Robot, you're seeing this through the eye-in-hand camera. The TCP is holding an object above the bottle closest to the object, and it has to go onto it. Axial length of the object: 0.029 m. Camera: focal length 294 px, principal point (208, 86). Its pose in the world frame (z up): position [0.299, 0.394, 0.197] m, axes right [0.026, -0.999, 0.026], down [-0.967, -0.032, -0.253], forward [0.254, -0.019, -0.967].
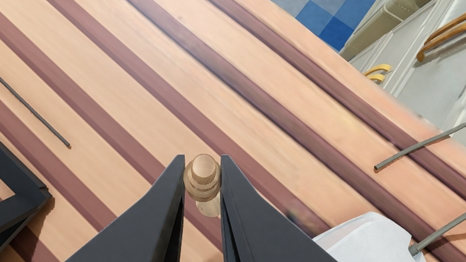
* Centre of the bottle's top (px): (212, 203)
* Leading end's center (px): (203, 183)
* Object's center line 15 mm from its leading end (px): (203, 175)
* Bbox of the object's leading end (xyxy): [185, 165, 220, 202]
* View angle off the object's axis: 10°
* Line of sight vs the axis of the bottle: 7°
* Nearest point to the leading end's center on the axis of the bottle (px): (213, 205)
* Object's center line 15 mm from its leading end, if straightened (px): (203, 185)
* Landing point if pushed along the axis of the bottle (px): (202, 181)
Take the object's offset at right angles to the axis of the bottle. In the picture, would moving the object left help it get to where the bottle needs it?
No
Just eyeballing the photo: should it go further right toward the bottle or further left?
It should go further right.
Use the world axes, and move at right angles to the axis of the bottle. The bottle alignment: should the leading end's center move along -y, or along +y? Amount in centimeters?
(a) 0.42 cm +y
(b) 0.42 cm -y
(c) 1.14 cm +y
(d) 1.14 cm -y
b
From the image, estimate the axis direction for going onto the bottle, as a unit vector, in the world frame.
[0.00, 0.00, -1.00]
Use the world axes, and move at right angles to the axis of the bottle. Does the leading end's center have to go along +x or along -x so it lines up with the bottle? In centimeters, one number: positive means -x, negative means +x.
0.81
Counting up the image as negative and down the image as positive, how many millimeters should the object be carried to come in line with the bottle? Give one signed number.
+8.2 mm
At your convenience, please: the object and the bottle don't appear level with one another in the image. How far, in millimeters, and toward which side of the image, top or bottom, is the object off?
Toward the top, 8.2 mm
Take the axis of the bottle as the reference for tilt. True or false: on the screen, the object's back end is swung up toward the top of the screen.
True
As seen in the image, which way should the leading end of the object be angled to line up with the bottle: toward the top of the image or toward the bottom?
top
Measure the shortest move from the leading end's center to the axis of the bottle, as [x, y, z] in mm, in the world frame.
[-8.1, -4.2, 0.0]
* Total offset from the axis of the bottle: 0.91 cm
